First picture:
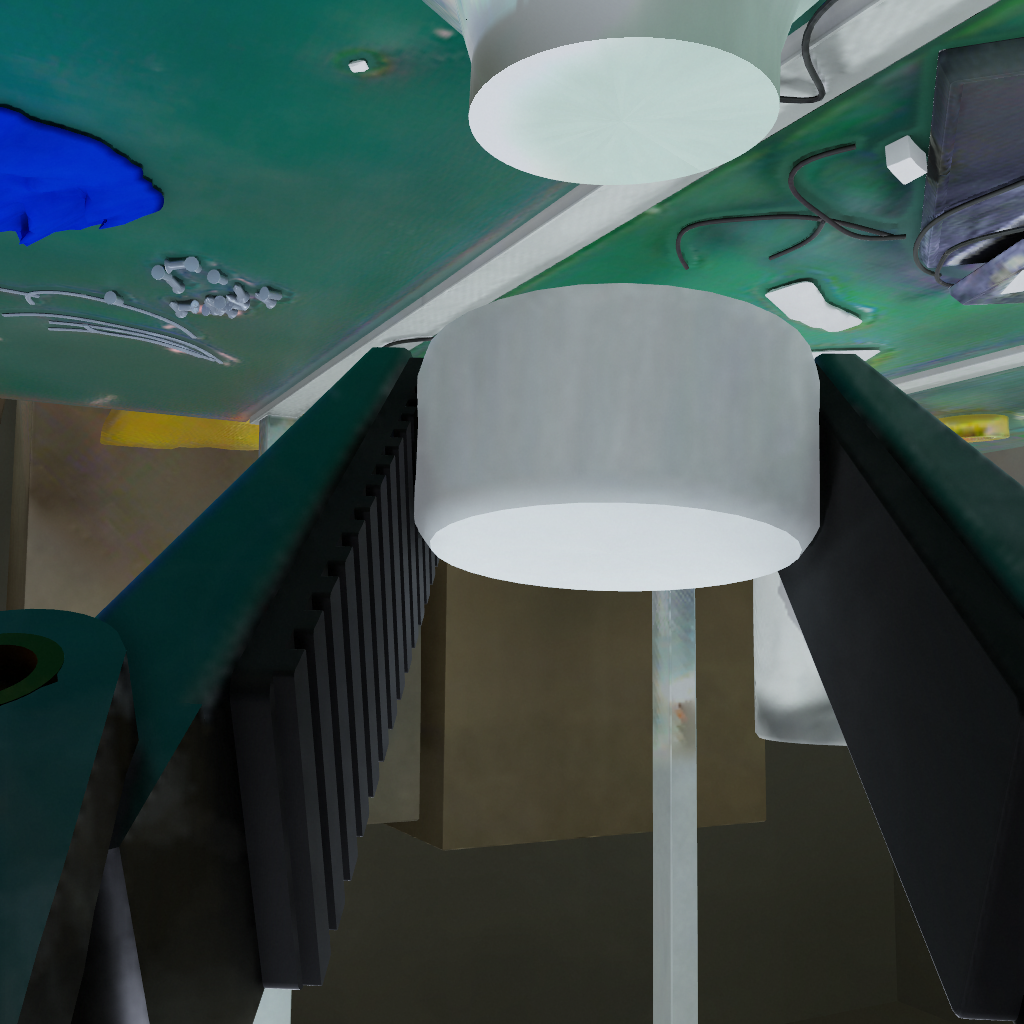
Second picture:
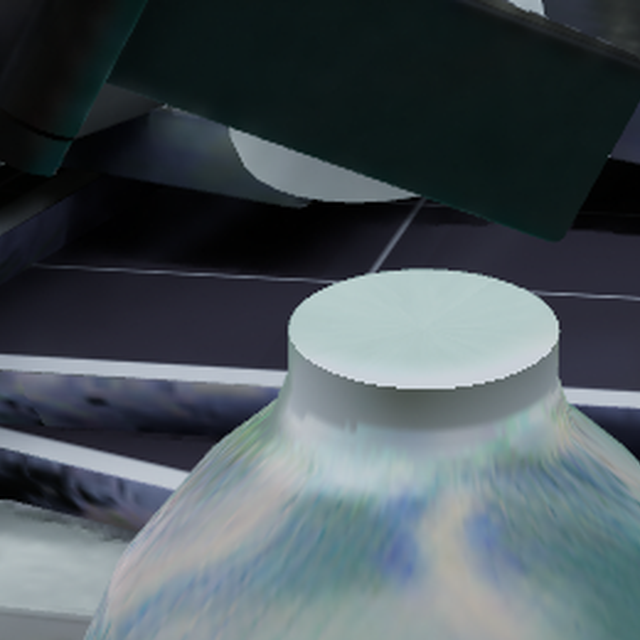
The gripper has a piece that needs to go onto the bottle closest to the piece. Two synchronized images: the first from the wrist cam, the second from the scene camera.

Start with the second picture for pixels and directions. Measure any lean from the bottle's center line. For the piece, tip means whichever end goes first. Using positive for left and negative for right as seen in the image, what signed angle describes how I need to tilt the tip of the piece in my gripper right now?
8.4°
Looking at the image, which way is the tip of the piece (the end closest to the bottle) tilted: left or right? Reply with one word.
right
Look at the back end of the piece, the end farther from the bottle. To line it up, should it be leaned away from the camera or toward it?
Away
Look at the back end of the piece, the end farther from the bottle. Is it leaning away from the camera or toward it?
Toward it
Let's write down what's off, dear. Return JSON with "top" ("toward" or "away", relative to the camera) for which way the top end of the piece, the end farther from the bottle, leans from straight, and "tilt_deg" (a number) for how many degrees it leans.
{"top": "toward", "tilt_deg": 4.3}
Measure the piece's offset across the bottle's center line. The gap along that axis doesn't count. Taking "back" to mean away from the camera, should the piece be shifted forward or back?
back
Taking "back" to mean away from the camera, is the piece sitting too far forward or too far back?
too far forward
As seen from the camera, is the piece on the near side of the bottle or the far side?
near
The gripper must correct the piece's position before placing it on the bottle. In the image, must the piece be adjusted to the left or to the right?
To the right
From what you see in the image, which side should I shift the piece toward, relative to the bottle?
The right
